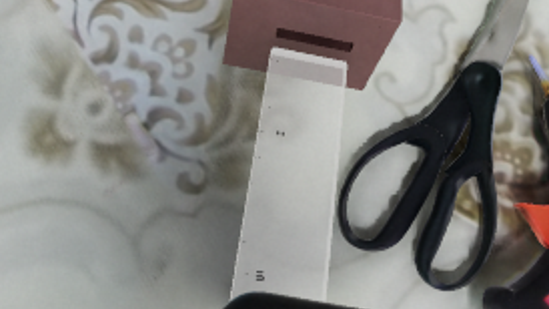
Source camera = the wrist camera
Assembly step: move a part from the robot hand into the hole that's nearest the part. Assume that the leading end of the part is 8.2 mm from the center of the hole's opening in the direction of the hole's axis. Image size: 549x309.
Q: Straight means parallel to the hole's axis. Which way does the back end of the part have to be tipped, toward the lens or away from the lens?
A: Toward the lens

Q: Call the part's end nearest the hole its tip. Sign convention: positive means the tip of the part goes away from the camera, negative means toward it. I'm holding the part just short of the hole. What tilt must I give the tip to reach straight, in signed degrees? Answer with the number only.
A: 3

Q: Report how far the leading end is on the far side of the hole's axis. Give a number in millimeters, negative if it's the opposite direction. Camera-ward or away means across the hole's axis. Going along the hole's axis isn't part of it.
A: 0.7

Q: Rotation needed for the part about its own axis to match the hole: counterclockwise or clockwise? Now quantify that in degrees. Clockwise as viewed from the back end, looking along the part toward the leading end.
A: Clockwise, 1°

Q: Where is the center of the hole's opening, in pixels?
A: [314, 40]

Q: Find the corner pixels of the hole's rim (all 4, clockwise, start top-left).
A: [277, 27], [354, 43], [350, 52], [275, 36]

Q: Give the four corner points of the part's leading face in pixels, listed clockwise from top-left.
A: [272, 46], [347, 61], [344, 68], [270, 53]

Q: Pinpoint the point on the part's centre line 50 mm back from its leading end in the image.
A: [293, 176]

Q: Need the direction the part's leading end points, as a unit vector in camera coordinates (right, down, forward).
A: [0.09, -0.88, 0.46]

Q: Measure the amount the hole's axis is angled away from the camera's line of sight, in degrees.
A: 52°

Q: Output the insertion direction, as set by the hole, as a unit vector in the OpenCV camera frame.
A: [0.06, -0.86, 0.51]

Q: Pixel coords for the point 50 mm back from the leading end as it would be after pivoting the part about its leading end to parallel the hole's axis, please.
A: [297, 173]

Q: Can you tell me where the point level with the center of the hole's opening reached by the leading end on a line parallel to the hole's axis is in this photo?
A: [310, 40]
